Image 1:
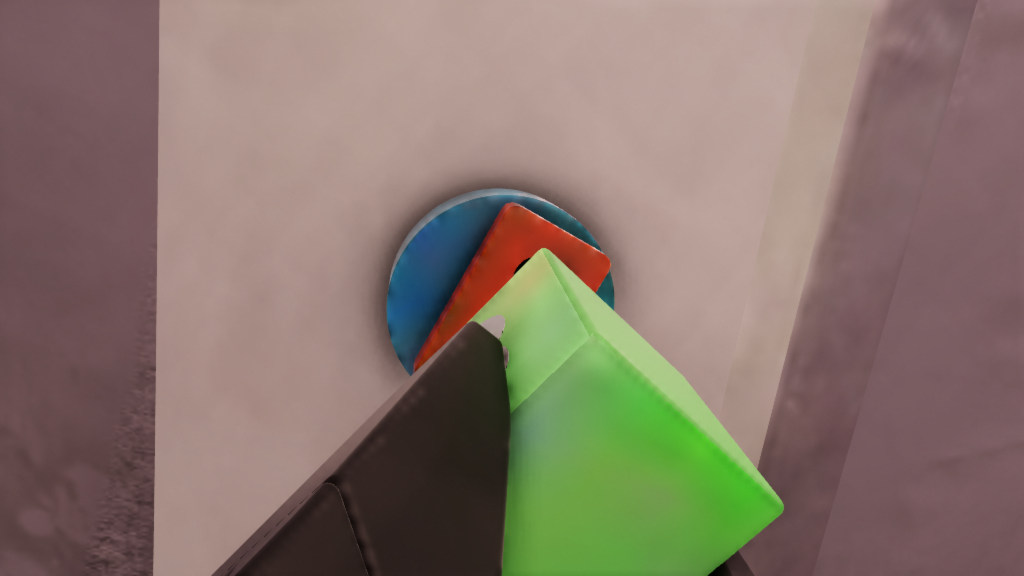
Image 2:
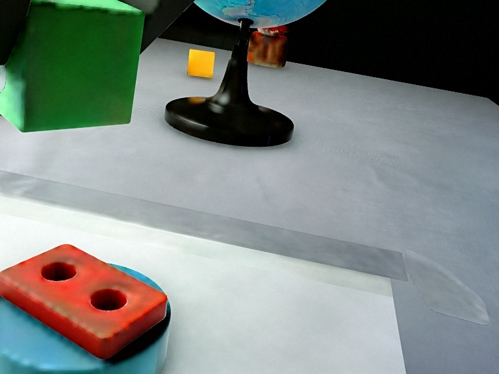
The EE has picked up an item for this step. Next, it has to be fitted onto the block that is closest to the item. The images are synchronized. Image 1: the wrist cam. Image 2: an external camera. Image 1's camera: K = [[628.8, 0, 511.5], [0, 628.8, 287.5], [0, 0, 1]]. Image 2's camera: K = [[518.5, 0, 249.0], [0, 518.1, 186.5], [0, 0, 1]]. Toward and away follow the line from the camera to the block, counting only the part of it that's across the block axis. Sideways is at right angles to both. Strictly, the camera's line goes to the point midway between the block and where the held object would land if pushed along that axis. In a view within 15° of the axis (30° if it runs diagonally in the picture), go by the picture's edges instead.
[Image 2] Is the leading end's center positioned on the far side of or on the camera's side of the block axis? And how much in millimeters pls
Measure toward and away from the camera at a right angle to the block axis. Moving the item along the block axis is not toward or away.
1.4 mm to the camera's side
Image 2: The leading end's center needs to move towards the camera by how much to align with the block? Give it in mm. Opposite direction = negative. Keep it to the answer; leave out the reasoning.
-1.4
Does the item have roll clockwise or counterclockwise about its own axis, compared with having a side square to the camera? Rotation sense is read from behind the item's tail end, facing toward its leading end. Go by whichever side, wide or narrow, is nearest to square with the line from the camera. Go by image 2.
counterclockwise
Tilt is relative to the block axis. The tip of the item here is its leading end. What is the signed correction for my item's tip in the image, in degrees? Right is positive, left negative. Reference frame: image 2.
3°
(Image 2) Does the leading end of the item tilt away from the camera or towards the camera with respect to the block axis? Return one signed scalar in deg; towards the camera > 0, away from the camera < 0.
-4
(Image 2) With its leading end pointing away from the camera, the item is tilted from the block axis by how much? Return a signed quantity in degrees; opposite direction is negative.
4
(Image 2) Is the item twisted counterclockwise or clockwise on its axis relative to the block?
clockwise
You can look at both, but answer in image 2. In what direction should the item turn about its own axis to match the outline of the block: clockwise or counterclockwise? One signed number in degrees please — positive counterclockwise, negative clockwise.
13
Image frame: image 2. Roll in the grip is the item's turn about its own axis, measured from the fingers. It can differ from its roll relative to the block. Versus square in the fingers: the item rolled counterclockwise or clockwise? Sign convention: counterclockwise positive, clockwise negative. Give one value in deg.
-2
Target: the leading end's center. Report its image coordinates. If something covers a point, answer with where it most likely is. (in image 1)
(542, 385)
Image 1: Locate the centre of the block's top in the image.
(512, 320)
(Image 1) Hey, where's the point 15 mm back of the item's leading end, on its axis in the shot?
(563, 451)
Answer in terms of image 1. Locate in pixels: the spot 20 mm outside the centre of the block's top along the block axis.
(529, 354)
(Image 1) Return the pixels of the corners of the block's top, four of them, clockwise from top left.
(512, 200), (616, 261), (513, 429), (408, 380)
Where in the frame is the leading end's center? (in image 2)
(52, 108)
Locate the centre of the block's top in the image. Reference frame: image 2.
(83, 283)
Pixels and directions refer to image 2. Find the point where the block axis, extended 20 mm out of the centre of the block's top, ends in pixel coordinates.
(85, 221)
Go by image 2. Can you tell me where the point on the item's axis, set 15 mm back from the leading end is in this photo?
(56, 46)
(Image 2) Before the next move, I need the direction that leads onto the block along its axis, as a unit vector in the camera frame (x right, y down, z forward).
[-0.15, 0.92, 0.37]
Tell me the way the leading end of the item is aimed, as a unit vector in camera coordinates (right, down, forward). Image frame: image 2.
[-0.22, 0.88, 0.41]
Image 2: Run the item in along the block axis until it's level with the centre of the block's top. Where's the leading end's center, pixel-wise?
(50, 287)
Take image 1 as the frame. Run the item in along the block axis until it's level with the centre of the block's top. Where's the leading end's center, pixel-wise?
(493, 285)
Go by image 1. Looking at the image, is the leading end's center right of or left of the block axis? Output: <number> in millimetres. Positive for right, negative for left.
-0.3
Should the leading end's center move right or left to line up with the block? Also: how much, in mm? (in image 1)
0.3 mm right
